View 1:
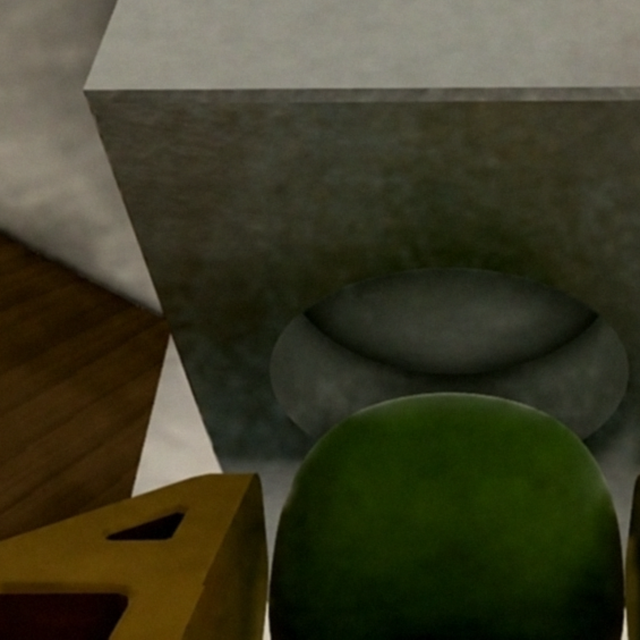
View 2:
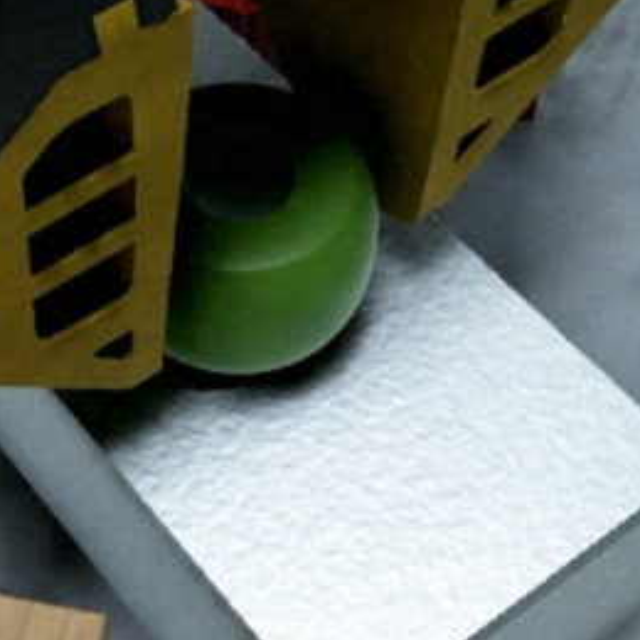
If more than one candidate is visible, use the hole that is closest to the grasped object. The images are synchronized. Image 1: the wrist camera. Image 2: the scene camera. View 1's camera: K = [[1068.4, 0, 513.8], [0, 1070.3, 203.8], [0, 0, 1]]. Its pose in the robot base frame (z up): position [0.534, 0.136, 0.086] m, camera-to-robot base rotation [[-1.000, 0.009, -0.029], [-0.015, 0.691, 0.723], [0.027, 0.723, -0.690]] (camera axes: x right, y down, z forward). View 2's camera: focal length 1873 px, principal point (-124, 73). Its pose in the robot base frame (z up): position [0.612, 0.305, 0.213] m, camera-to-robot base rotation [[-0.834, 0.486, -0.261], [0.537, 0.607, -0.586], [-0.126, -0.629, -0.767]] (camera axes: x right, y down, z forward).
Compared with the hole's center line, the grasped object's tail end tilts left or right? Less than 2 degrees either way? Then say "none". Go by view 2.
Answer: none

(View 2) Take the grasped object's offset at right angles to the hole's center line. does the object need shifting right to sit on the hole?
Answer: no

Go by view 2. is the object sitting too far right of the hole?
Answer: yes

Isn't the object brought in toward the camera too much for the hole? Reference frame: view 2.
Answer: Yes

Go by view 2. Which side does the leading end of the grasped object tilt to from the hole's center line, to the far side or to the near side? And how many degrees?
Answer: Far side, 1 degree

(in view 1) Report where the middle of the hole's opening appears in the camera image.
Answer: (450, 383)

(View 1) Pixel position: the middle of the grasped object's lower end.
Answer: (451, 463)

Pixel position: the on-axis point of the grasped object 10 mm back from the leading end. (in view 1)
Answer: (448, 572)

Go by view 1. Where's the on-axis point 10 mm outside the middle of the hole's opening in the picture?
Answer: (448, 486)

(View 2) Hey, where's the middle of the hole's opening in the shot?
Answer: (201, 267)

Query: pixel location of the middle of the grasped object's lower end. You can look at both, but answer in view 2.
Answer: (232, 276)

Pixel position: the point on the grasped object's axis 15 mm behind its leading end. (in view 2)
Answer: (236, 199)

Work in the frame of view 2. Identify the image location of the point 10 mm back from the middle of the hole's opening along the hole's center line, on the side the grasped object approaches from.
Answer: (201, 216)

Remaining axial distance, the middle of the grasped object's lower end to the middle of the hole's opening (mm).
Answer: 5 mm

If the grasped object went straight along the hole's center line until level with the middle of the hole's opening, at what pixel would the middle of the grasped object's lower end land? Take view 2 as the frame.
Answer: (231, 300)

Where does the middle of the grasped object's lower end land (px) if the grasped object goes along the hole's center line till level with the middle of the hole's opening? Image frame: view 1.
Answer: (452, 416)

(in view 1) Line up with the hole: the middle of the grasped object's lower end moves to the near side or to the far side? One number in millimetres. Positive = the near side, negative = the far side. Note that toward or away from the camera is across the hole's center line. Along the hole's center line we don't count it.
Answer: 5

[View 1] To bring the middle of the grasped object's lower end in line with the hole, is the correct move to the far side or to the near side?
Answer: Near side
